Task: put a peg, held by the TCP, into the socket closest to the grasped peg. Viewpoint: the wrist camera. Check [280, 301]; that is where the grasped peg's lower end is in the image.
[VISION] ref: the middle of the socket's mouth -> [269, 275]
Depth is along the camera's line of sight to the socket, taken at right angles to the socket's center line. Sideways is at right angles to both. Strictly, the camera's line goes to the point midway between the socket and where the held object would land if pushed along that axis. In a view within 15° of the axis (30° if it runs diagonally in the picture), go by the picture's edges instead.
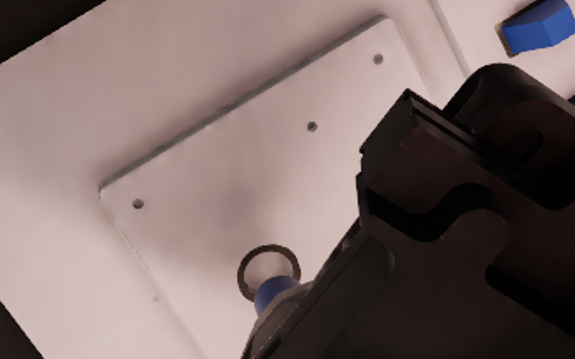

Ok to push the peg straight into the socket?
No. Tilt the peg's back end 4° away from the viewer, pivoting on its leading end. Shift the peg 4.5 mm away from the viewer. Then guide it straight in.
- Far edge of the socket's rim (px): [279, 296]
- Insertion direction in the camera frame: [-0.16, -0.25, 0.96]
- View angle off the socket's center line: 23°
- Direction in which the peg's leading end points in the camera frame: [-0.12, -0.18, 0.98]
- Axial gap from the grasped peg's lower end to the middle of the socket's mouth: 31.8 mm
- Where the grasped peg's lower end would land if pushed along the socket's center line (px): [262, 264]
